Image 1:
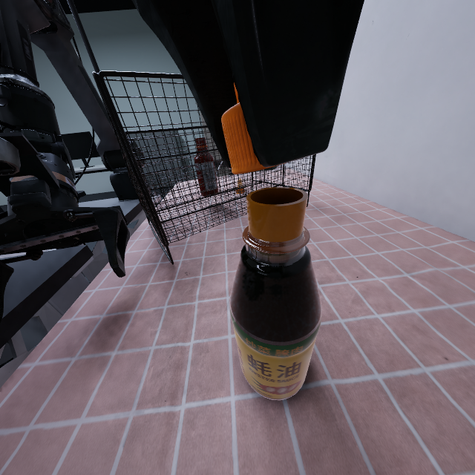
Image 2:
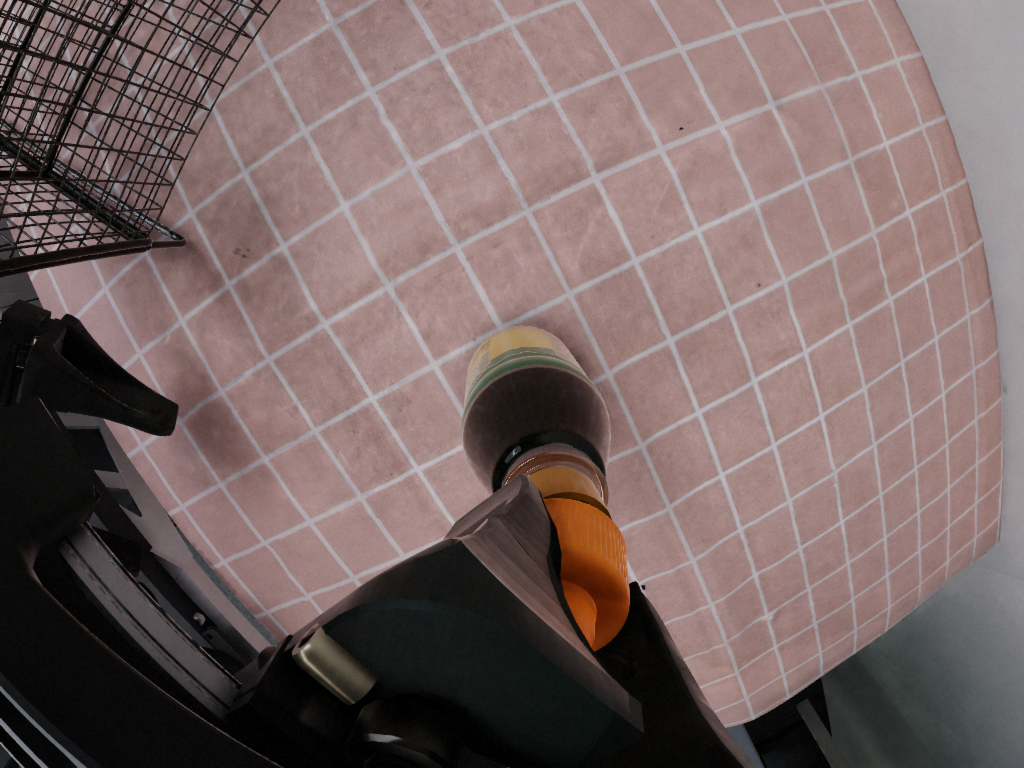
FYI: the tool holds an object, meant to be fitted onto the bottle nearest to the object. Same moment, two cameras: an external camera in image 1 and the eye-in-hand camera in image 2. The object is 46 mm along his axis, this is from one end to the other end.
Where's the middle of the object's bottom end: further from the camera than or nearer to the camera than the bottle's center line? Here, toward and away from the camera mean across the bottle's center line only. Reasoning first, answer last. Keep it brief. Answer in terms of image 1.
Image 1: leading end at x=269, y=163, bottle at x=275, y=195
Image 2: leading end at x=558, y=556, bottle at x=564, y=535
Let g be the gap along the axis, d the offset away from image 1's camera, and s the offset to the right in image 1
s ≈ -2.7 mm
In image 1 it looks 12.6 mm out along the axis: 0.95 g + 0.31 d + 0.01 s = 12.6
In image 2 it looks 4.4 mm out along the axis: 0.56 g - 0.82 d + 0.04 s = 4.4
Solving: g = 12.3 mm, d = 2.9 mm
Answer: Further

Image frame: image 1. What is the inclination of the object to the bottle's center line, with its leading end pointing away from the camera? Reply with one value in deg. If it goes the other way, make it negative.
-3

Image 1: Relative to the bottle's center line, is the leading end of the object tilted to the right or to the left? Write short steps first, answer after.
Leading end at x=269, y=163
10 mm back along its center line: x=265, y=135
If it were straight, that would be at x=269, y=134
The difference has a component of 4.6 px to the left
At about 2.72 px/mm, that's 4.6 / 2.72 = 1.7 mm
Its rear end leans asin(1.7 / 10) = 10° that way, so its leading end points to the right
Answer: Right

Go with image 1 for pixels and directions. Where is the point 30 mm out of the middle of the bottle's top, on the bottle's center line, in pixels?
x=277, y=106

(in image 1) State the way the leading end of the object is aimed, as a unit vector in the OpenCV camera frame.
[0.25, 0.87, 0.43]

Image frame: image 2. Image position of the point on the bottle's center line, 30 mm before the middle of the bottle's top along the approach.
x=585, y=614

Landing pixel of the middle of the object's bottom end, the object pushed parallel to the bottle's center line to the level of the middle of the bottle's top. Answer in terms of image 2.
x=551, y=528

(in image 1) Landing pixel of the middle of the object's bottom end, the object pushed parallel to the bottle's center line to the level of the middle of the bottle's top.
x=269, y=193

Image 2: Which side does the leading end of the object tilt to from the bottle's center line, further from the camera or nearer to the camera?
Further

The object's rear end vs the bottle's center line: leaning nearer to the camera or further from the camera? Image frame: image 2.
Nearer
